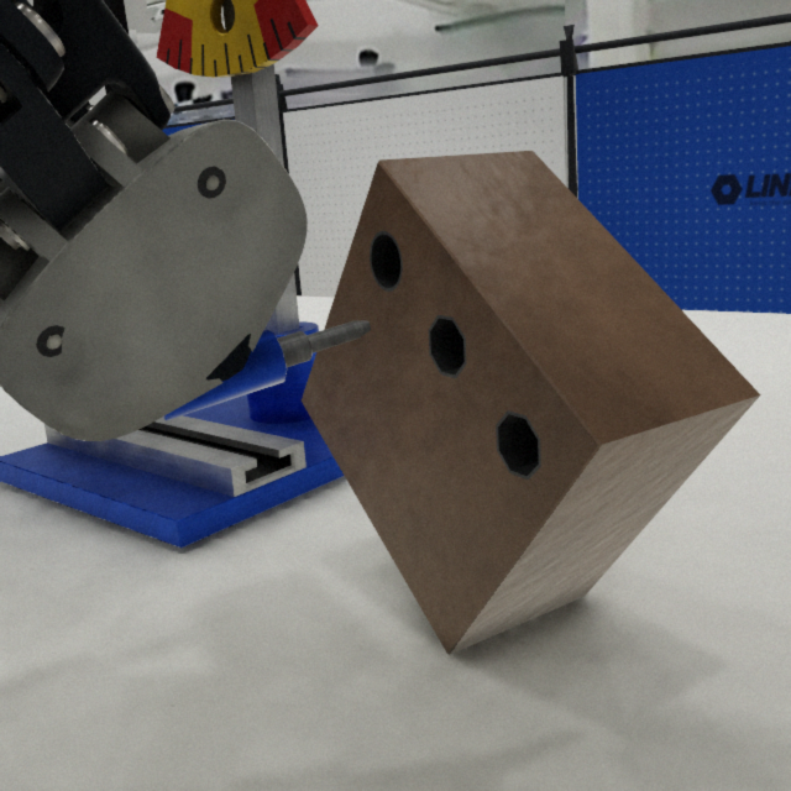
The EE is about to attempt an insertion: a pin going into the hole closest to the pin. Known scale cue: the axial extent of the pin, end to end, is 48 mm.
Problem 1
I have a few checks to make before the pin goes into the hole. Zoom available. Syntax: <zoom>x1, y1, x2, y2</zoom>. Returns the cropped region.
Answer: <zoom>180, 90, 510, 420</zoom>
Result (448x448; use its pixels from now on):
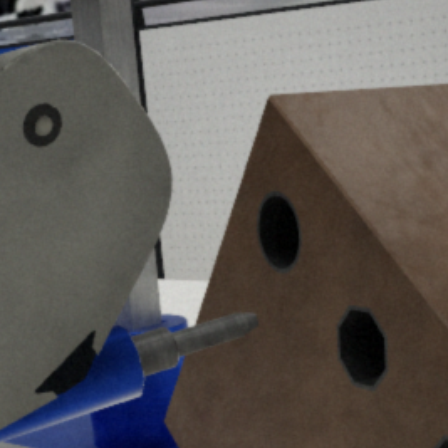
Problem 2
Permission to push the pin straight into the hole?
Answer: No. Swing the pin's rear end 7° up in the image and 7° towards the camera, pivoting on its leading end. Move the pin 8 mm down in the image and 3 mm towards the camera. Then guide it straight in.
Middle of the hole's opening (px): x=361, y=348
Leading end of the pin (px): x=254, y=319
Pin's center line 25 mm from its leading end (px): x=111, y=364
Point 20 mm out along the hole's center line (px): x=260, y=368
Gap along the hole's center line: 17 mm
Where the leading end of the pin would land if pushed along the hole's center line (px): x=341, y=304
